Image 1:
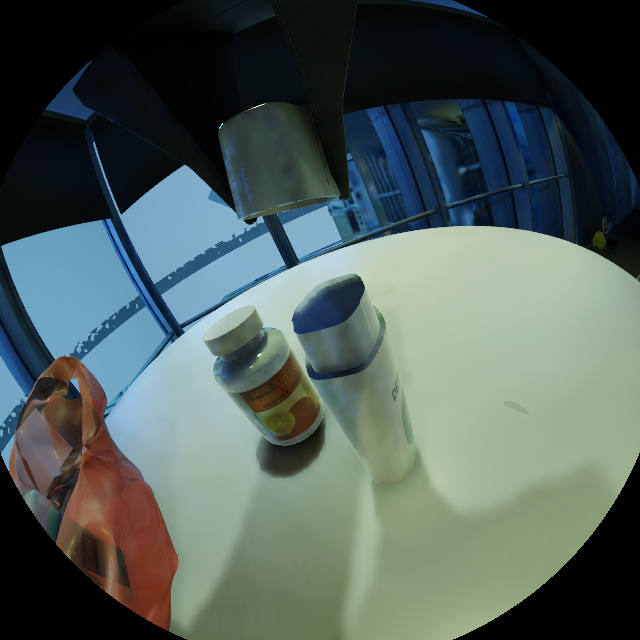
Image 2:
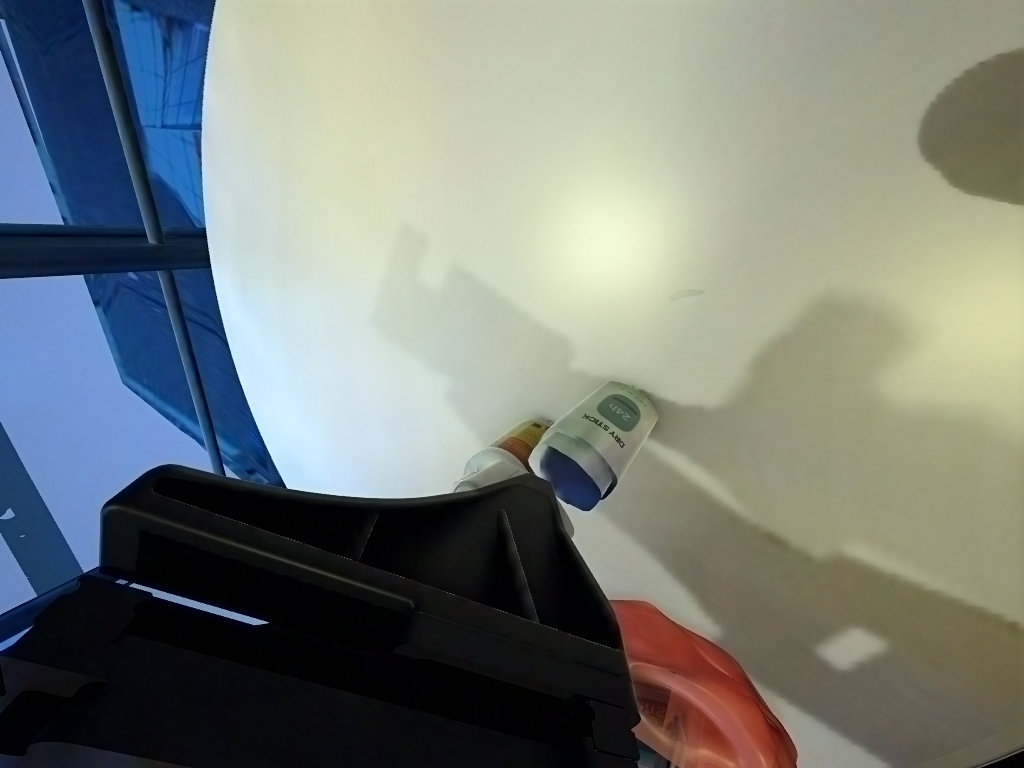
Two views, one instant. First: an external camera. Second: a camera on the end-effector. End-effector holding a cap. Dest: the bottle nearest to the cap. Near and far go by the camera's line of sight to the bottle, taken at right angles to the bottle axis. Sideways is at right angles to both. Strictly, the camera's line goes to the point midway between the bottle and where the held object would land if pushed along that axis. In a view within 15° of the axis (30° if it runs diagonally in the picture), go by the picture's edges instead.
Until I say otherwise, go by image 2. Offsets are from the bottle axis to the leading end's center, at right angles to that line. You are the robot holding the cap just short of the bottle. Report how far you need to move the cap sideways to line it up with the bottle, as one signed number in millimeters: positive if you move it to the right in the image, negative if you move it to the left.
+3.2 mm

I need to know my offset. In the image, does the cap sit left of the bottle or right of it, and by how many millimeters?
Left of it, 3.2 mm

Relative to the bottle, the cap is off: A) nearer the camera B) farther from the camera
A

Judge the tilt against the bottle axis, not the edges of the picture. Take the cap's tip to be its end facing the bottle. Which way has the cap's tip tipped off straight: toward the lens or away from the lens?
Away from the lens, by 8.7°.

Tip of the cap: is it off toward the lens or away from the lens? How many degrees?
Away from the lens, 8.7°
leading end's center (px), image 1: (295, 206)
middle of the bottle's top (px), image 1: (329, 298)
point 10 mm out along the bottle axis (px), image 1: (317, 271)
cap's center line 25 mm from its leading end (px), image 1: (278, 135)
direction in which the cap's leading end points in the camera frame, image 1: [0.22, 0.88, 0.42]
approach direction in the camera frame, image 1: [0.38, 0.83, 0.42]
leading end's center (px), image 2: (525, 507)
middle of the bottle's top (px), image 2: (563, 477)
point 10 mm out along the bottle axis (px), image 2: (553, 487)
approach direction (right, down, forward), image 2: [0.54, -0.28, 0.79]
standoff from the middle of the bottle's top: 3.20 cm
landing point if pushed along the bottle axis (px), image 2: (558, 472)
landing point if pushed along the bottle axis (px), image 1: (332, 293)
